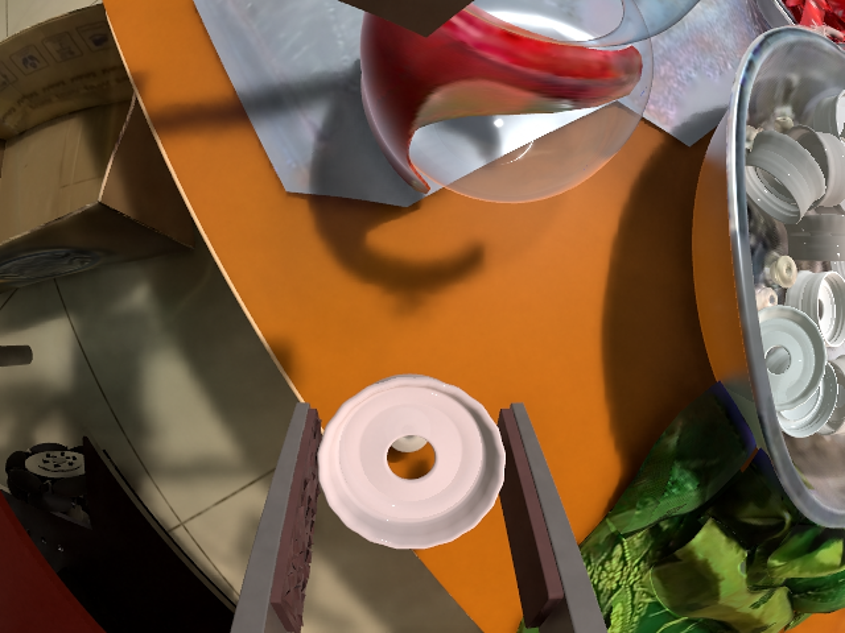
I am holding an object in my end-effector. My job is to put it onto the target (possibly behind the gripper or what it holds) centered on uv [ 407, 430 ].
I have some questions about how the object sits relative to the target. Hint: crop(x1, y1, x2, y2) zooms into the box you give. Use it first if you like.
crop(310, 340, 540, 570)
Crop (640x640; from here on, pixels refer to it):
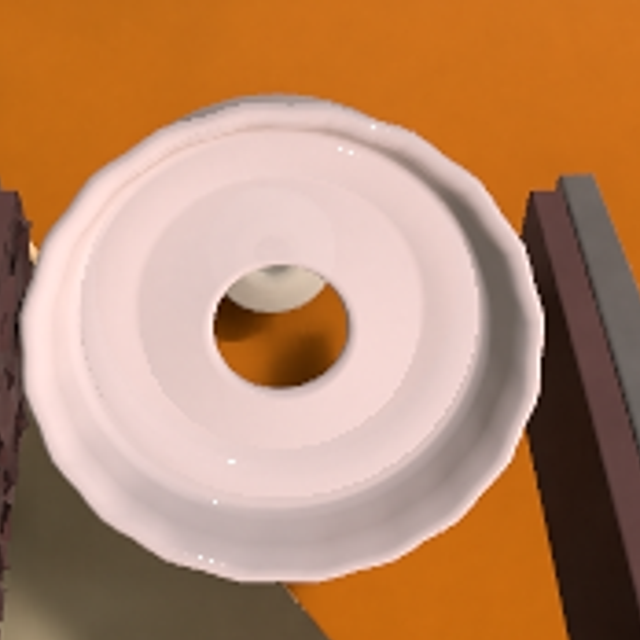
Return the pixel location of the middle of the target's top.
(271, 252)
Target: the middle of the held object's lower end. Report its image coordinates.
(276, 284)
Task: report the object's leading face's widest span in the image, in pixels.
386 px
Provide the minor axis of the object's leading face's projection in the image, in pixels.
361 px
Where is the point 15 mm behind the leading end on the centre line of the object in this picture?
(280, 332)
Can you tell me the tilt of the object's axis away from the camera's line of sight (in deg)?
18 degrees
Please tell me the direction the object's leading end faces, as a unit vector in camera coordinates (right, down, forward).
[-0.05, -0.02, 1.00]
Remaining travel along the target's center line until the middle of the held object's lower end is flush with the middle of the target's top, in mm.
Unclear when looking along the axis: probably 21 to 38 mm. A side view would settle it.
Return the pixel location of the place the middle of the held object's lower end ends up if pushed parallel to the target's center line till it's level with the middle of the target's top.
(272, 228)
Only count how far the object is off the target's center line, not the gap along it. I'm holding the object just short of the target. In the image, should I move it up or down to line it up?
down
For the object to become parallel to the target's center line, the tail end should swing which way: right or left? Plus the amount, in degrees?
0 degrees
